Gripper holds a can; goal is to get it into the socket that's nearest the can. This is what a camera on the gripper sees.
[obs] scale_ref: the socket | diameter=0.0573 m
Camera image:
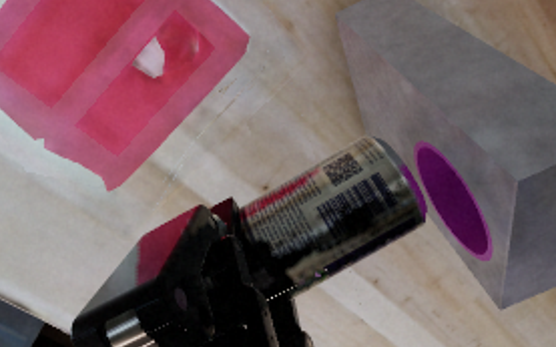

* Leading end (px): [400, 175]
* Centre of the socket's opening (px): [448, 199]
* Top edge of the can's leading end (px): [375, 137]
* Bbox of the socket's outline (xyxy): [417, 147, 487, 254]
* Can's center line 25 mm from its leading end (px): [357, 199]
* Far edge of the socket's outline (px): [433, 203]
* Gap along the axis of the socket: 15.1 mm
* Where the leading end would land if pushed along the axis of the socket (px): [428, 162]

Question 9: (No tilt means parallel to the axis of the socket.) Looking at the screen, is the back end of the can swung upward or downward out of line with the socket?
downward

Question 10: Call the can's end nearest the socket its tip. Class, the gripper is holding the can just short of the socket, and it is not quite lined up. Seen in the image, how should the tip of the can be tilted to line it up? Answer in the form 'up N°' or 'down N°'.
down 5°

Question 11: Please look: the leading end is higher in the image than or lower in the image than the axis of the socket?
Higher
